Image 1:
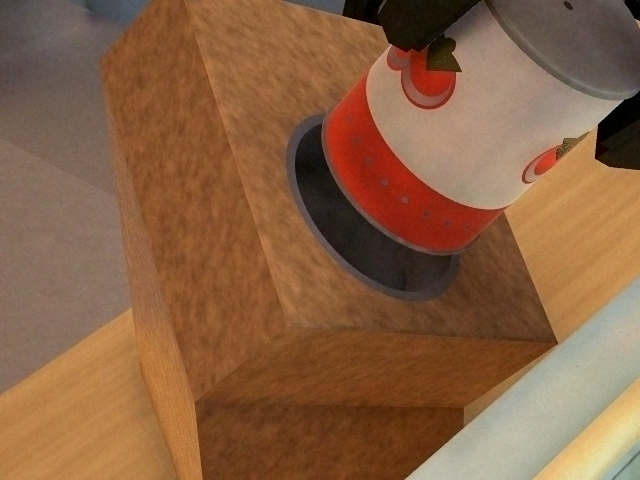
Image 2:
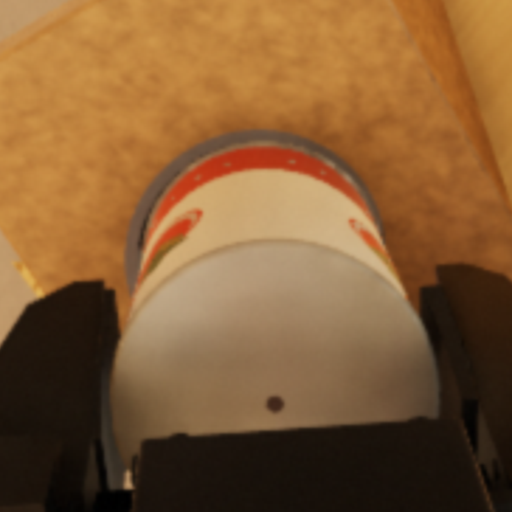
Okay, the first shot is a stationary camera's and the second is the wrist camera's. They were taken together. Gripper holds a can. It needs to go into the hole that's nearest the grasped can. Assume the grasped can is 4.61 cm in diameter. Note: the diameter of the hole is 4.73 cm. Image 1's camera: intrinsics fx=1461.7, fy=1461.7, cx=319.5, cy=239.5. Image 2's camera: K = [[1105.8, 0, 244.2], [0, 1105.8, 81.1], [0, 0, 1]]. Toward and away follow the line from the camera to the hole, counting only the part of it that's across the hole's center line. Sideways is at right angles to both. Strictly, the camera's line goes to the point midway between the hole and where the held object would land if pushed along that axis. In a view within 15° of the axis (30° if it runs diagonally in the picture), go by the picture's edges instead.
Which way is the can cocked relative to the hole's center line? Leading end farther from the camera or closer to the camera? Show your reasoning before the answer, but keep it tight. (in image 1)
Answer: If it were straight, the can would be seen about 57° from end-on
It's seen about 55° from end-on
Its tail end leans 57 - 55 = 2° closer to the camera, so its leading end points farther from the camera
Final answer: farther

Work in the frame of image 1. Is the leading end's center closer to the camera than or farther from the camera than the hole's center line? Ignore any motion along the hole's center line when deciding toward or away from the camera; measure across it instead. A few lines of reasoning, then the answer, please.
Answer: Image 1: leading end at [404, 173], hole at [375, 204]
Image 2: leading end at [262, 258], hole at [256, 257]
Let g be the gap along the axis, d the offset away from image 1's camera, and s the offset downward in image 1
s ≈ -1.2 mm
In image 1 it looks 9.8 mm out along the axis: 0.82 g + 0.57 d = 9.8
In image 2 it looks 0.6 mm out along the axis: 0.34 g - 0.69 d + 0.64 s = 0.6
Solving: g = 9.9 mm, d = 2.9 mm
Final answer: farther

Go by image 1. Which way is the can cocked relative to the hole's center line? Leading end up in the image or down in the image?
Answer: down
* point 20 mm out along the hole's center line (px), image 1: [430, 157]
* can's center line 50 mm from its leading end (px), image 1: [539, 35]
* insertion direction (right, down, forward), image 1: [-0.60, 0.52, 0.61]
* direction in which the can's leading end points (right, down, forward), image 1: [-0.54, 0.56, 0.63]
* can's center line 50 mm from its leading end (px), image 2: [272, 373]
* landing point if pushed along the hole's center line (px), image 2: [257, 242]
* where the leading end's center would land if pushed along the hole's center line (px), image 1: [377, 196]

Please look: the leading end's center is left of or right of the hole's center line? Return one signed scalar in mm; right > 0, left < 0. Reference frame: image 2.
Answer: 1.1

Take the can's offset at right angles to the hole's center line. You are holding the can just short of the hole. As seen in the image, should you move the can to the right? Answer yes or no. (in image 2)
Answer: No

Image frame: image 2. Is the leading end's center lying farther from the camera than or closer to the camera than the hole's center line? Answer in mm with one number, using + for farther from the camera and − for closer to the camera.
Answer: -3.0

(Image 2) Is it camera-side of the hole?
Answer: Yes.
